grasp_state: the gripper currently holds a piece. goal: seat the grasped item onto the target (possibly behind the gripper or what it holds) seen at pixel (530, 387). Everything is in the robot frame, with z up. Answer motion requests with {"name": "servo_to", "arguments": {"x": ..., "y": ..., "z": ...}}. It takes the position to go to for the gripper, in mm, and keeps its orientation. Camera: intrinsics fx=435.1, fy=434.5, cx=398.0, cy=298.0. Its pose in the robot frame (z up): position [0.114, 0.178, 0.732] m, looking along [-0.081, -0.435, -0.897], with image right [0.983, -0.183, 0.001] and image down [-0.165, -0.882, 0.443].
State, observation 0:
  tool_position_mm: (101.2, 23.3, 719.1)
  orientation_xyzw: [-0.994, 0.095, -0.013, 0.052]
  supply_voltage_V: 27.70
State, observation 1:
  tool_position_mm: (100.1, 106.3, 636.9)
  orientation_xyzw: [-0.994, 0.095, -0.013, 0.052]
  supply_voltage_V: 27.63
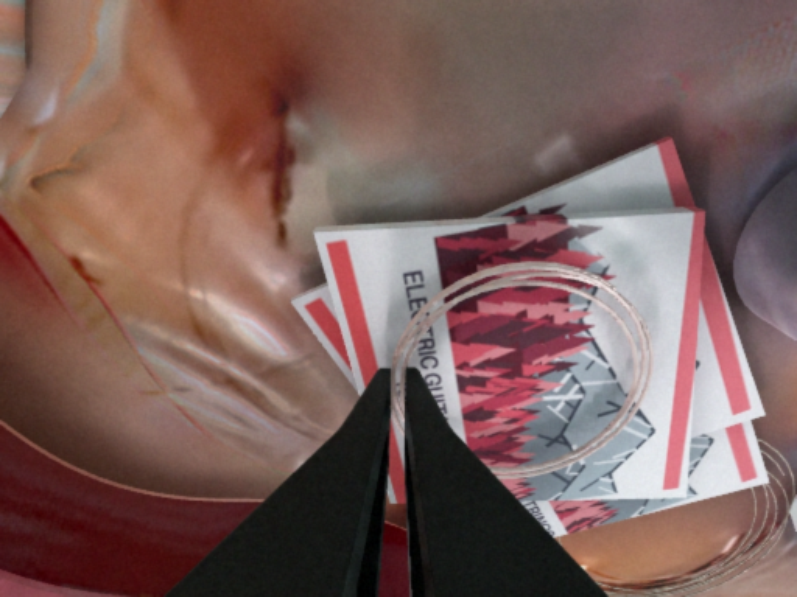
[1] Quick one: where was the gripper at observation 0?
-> (101.2, 23.3, 719.1)
